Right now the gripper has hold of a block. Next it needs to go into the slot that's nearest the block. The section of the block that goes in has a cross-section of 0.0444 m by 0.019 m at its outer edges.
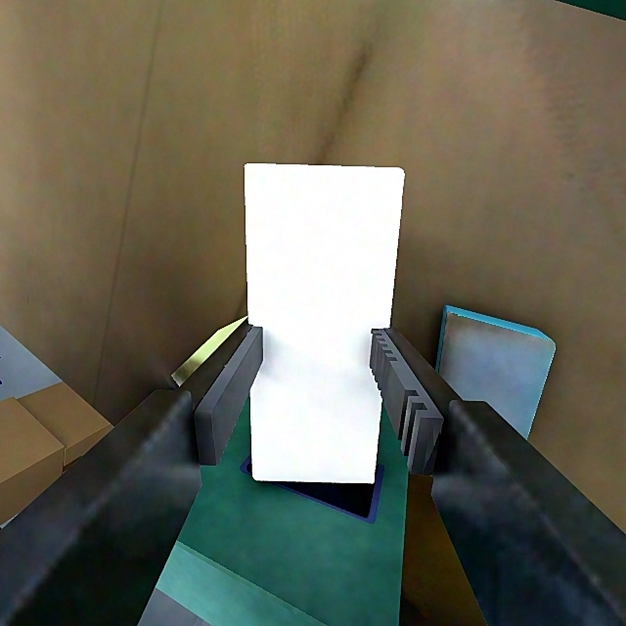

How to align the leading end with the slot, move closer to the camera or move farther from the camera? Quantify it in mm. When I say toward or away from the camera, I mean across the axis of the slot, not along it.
0.5 mm farther
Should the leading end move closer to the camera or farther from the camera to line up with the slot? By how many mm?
0.5 mm farther
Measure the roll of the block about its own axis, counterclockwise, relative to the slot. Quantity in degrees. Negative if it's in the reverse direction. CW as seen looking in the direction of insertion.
22
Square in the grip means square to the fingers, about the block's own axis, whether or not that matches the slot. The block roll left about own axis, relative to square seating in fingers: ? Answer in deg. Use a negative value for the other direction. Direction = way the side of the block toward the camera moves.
-1
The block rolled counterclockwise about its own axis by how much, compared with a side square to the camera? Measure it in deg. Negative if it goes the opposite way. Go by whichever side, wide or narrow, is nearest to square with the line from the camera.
2
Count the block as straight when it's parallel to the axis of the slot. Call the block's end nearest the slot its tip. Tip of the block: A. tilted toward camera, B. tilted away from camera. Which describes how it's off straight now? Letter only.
A
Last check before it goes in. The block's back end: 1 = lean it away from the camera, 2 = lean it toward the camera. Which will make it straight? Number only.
2
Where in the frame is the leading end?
(313, 464)
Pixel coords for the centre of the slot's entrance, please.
(312, 467)
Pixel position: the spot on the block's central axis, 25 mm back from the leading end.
(314, 406)
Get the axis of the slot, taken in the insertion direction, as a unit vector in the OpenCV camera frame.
[-0.03, 0.96, 0.26]
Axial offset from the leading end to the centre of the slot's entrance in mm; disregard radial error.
2.2 mm
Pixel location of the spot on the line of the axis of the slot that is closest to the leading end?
(312, 463)
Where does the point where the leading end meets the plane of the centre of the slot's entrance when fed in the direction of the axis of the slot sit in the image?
(313, 468)
